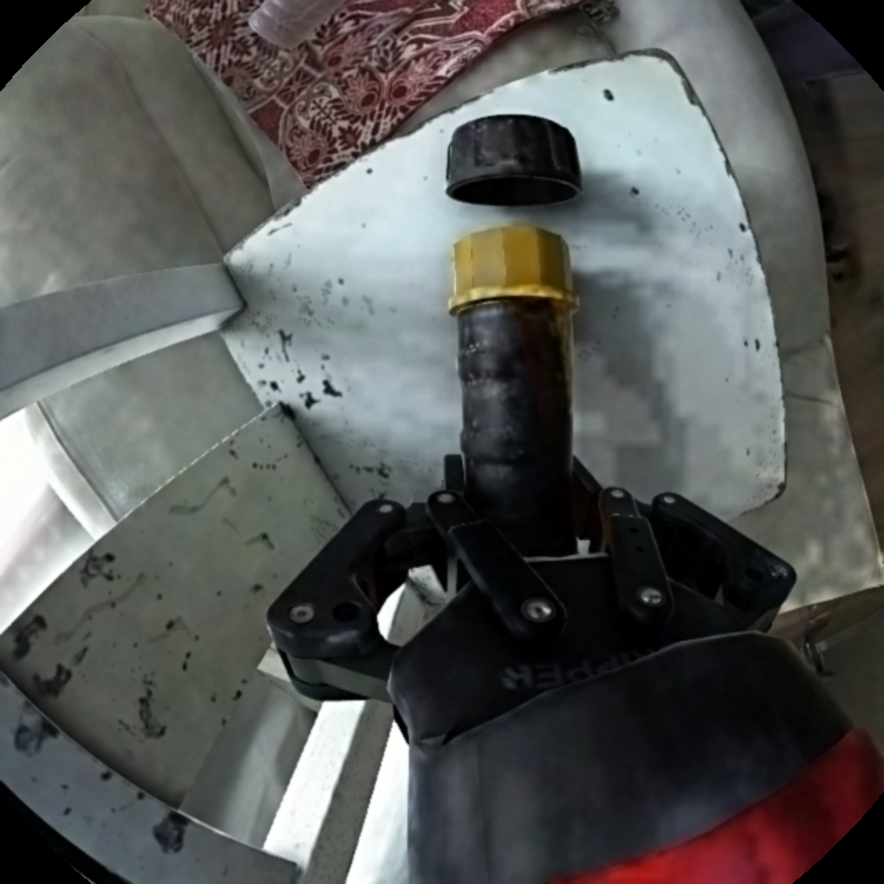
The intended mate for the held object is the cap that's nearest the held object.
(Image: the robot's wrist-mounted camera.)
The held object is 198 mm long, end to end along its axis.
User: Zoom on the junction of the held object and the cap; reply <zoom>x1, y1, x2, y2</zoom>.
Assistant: <zoom>290, 100, 790, 600</zoom>
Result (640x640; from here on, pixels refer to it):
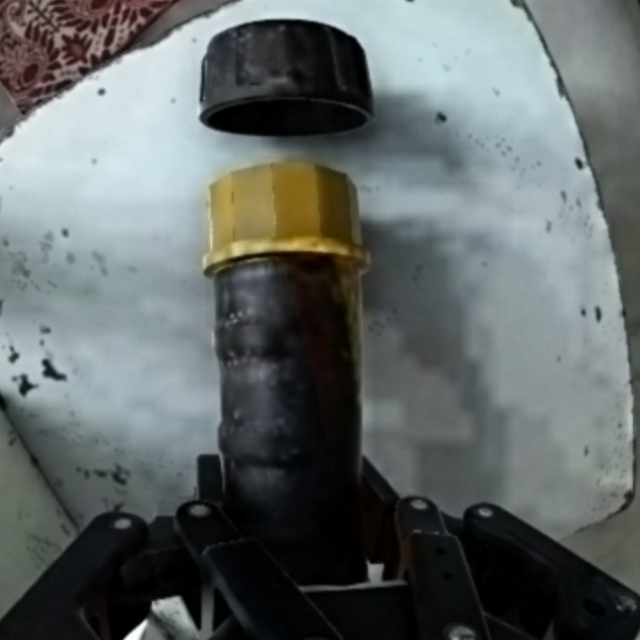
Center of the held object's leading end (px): [281, 191]
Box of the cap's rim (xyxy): [207, 99, 367, 135]
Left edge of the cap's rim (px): [207, 123]
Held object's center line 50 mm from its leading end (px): [290, 350]
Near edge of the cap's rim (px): [286, 99]
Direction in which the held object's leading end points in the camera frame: [-0.04, -0.99, -0.12]
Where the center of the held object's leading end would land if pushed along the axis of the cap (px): [278, 124]
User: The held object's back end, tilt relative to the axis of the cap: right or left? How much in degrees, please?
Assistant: Right, 2°
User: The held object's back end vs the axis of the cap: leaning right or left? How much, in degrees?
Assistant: Right, 2°
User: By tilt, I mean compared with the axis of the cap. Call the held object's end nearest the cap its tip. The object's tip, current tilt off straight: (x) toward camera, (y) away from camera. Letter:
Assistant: y
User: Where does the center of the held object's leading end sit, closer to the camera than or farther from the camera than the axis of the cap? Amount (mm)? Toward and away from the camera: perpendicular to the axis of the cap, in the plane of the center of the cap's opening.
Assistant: Hard to tell from this view: probably between 2.0 mm farther and 12.0 mm farther. I'd look again from closer, or from another side.
